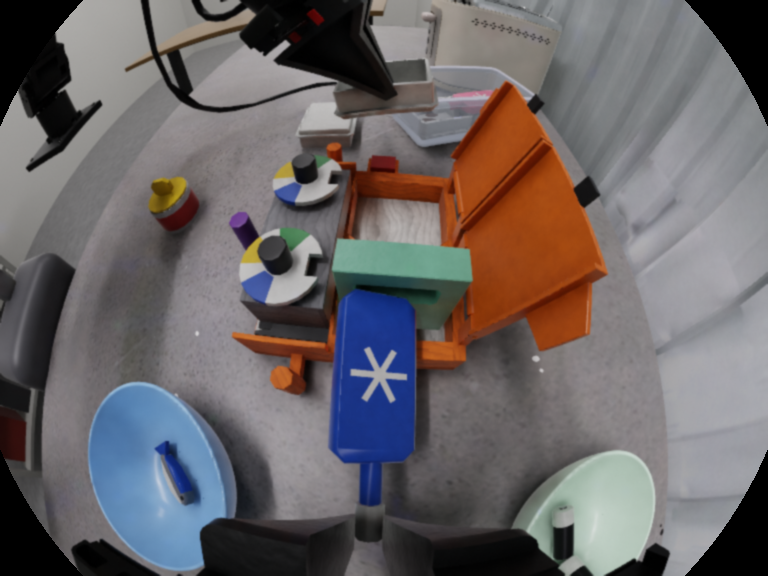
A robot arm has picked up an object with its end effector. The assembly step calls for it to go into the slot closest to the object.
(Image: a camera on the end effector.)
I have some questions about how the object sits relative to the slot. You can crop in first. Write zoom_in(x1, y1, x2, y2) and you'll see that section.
zoom_in(160, 156, 580, 576)
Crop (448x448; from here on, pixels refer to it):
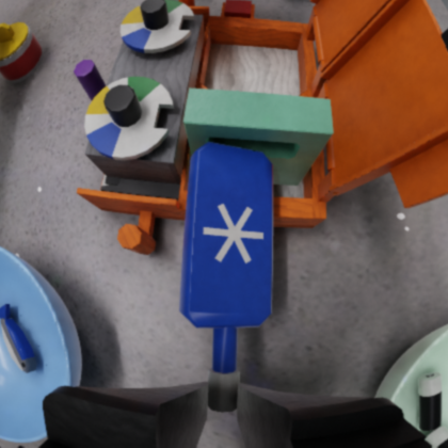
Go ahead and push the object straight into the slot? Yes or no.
No. Twist the object 20 deg counterclockwise, as seen from its rear end. Move the object 9 mm right. Then slide it straight in.
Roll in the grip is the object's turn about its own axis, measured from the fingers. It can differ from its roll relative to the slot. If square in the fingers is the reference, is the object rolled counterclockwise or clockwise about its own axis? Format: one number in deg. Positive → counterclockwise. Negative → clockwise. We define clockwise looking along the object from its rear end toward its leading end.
-19
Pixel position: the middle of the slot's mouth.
[252, 148]
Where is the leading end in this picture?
[233, 150]
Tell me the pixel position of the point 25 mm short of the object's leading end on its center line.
[230, 199]
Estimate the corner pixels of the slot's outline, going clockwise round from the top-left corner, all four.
[205, 136], [301, 143], [293, 158], [207, 152]
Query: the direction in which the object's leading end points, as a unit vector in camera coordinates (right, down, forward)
[0.03, -0.91, 0.42]
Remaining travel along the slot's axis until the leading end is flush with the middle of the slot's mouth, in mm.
1 mm
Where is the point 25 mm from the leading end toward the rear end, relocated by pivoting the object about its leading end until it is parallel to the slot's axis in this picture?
[229, 198]
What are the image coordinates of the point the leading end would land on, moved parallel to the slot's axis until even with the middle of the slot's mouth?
[233, 147]
